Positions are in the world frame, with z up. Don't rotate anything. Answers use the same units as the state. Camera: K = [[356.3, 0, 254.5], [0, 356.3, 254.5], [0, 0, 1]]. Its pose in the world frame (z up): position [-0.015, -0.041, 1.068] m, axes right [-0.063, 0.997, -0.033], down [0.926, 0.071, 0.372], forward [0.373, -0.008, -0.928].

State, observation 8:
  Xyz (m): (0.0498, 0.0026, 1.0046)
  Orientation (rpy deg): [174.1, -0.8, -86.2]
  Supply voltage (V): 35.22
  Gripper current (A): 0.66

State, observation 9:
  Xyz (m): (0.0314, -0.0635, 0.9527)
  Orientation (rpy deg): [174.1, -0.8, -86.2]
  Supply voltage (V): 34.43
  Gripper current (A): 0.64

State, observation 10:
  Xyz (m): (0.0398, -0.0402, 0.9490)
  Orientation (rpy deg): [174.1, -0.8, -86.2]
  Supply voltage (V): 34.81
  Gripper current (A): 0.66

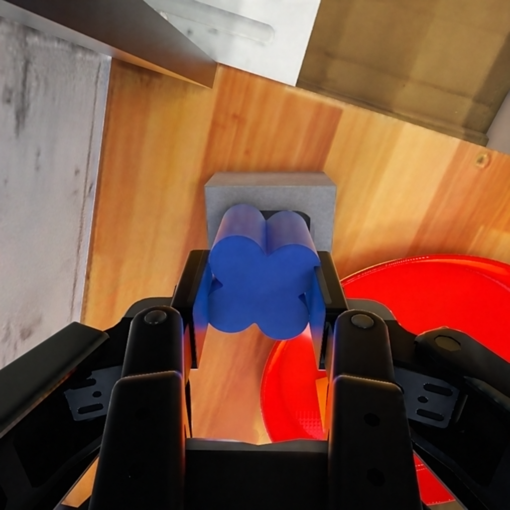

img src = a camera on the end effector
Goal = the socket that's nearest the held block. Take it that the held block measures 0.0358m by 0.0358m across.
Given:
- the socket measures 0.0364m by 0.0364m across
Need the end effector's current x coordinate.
0.0398
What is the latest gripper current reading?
0.66 A
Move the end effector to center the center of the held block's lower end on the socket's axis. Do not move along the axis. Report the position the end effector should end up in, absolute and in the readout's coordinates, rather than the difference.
(0.0425, -0.0353, 0.9490)
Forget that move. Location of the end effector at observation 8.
(0.0498, 0.0026, 1.0046)
